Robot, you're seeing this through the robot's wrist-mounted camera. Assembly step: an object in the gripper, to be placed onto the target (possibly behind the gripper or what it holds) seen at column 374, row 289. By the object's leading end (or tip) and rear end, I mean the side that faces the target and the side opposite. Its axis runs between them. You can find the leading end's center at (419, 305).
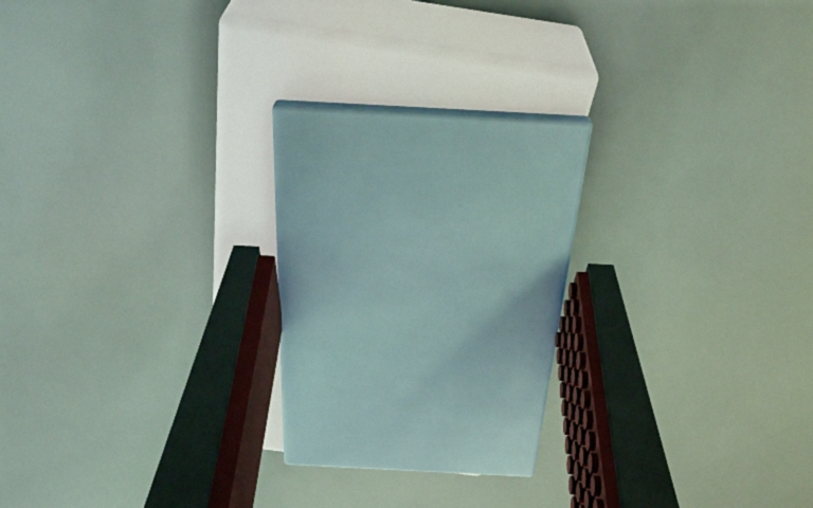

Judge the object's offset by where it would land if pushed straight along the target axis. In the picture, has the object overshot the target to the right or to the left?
It has overshot to the right.
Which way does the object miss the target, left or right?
right
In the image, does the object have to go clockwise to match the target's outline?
Yes.
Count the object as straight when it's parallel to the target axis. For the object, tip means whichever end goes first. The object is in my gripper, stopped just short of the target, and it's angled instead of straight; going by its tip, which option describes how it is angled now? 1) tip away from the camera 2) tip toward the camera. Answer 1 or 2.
1
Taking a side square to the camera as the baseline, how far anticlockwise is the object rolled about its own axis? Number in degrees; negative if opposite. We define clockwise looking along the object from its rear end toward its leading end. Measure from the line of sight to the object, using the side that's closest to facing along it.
-2
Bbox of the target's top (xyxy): [208, 14, 603, 480]
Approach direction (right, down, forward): [0.03, -0.57, 0.82]
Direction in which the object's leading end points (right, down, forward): [0.02, -0.51, 0.86]
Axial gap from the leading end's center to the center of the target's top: 3.7 mm
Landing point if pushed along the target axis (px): (419, 294)
